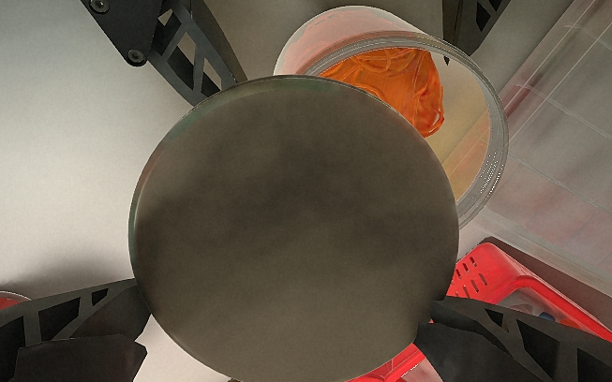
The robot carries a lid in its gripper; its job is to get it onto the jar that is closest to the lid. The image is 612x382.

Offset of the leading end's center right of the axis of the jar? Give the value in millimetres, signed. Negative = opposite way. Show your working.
Leading end at (291, 235), jar at (385, 165)
Gap along the axis ≈ 38.2 mm
Pushed straight on, it lands at (289, 171)
Its miss has a component of 94.7 px left
Scale that way ≈ 2.96 px/mm
Offset = 94.7 / 2.96 = 32.0 mm
Answer: -32.0
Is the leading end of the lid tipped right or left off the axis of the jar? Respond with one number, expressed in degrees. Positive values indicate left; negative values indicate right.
+4
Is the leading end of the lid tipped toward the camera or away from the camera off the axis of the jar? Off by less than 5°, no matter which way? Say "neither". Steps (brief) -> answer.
If it were straight, the lid would be seen about 35° from end-on
It's seen about 21° from end-on
Its tail end leans 35 - 21 = 14° toward the camera, so its leading end points away from the camera
Answer: away
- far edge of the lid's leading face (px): (330, 367)
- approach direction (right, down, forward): [0.02, -0.47, 0.88]
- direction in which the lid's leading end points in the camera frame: [0.03, -0.24, 0.97]
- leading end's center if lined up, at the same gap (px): (415, 228)
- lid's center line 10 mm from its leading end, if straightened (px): (291, 259)
